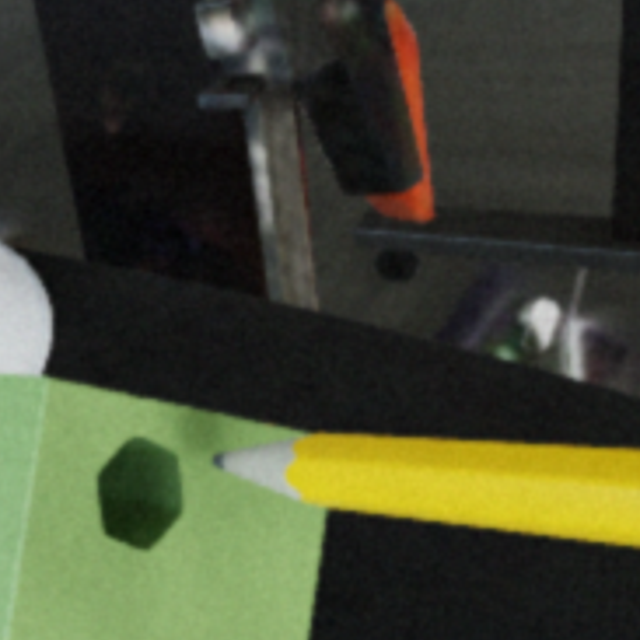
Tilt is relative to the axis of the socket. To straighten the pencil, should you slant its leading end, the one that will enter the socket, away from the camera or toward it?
toward
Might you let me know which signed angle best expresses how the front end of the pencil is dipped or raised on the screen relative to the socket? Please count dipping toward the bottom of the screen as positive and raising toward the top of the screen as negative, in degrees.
+2°
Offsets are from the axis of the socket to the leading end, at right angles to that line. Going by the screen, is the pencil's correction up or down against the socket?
The correction is down on the screen.
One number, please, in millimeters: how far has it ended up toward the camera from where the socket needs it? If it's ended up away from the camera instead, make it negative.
-6 mm
